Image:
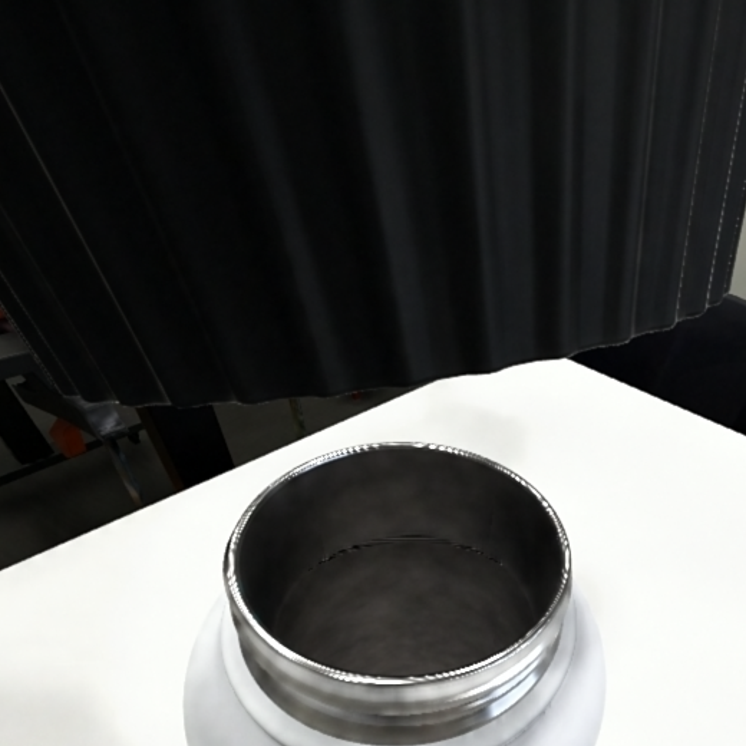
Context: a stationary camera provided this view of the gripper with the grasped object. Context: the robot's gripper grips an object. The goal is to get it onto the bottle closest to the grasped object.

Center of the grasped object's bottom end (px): (408, 311)
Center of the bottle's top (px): (409, 533)
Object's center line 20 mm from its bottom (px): (363, 73)
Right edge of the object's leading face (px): (686, 273)
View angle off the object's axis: 83°
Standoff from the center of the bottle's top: 36 mm
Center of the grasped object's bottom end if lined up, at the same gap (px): (405, 310)
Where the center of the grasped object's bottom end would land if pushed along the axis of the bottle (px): (410, 534)
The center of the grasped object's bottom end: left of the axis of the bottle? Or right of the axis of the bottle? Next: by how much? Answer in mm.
0 mm
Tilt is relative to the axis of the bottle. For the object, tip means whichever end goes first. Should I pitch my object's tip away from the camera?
Yes.
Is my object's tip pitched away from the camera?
No.
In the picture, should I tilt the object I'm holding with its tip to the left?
Yes
